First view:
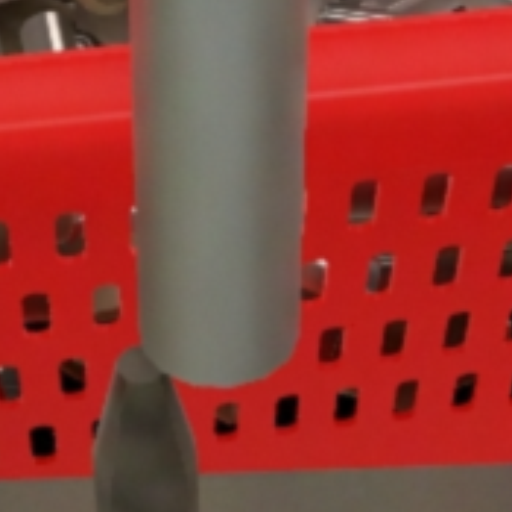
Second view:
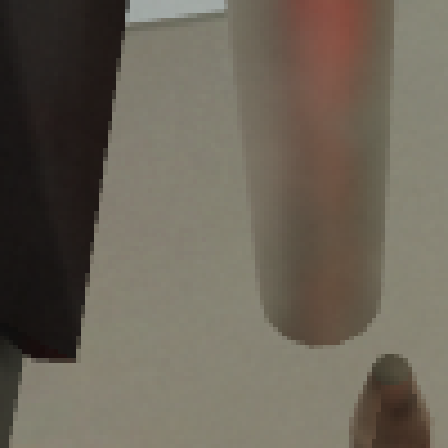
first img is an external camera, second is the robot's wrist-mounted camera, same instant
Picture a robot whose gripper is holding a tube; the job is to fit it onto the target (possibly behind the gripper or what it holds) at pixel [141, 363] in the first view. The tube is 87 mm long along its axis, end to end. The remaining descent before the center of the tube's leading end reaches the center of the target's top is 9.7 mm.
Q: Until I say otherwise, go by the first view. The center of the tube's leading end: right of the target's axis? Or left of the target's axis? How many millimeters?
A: Right, 6.0 mm
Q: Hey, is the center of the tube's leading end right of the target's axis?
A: Yes
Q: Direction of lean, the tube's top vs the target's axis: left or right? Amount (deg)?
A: 0°
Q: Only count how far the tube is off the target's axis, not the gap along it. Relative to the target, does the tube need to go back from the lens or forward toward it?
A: Back from the lens, 4.9 mm.
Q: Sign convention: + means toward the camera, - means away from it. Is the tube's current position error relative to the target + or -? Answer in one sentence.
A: The error is +.
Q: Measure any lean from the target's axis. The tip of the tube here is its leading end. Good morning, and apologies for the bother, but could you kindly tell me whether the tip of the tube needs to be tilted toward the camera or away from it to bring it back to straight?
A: Away
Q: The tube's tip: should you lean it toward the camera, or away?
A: away
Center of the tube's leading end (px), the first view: (219, 331)
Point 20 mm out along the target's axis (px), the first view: (134, 192)
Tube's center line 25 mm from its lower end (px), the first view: (219, 62)
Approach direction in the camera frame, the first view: [-0.04, 0.69, 0.72]
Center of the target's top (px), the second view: (390, 370)
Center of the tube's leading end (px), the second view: (320, 292)
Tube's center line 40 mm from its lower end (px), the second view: (313, 72)
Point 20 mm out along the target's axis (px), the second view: (391, 265)
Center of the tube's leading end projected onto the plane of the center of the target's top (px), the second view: (323, 341)
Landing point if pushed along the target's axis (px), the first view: (219, 410)
